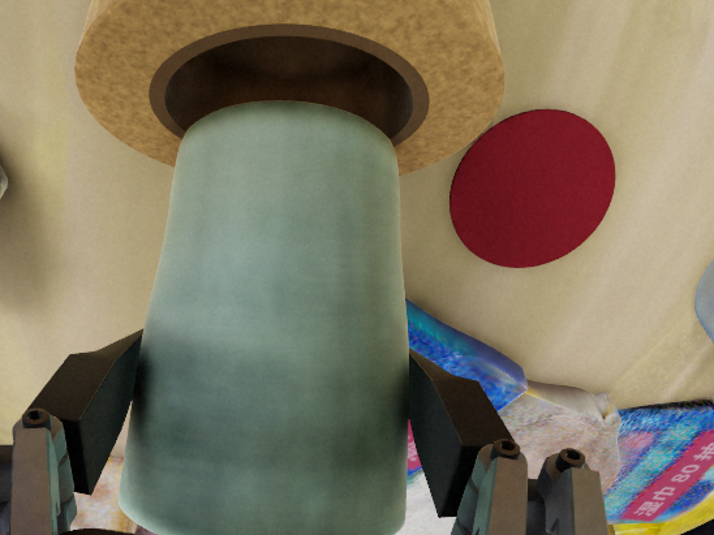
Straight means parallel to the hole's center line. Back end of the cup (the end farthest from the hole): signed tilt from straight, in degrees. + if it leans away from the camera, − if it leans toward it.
2.5°
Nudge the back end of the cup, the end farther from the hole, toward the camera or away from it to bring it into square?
Toward the camera
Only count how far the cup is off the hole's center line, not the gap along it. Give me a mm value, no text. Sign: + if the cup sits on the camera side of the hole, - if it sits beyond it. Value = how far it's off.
-17
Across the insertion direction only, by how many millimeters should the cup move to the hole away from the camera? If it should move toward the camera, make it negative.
-17 mm
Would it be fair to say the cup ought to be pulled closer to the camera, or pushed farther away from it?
pulled
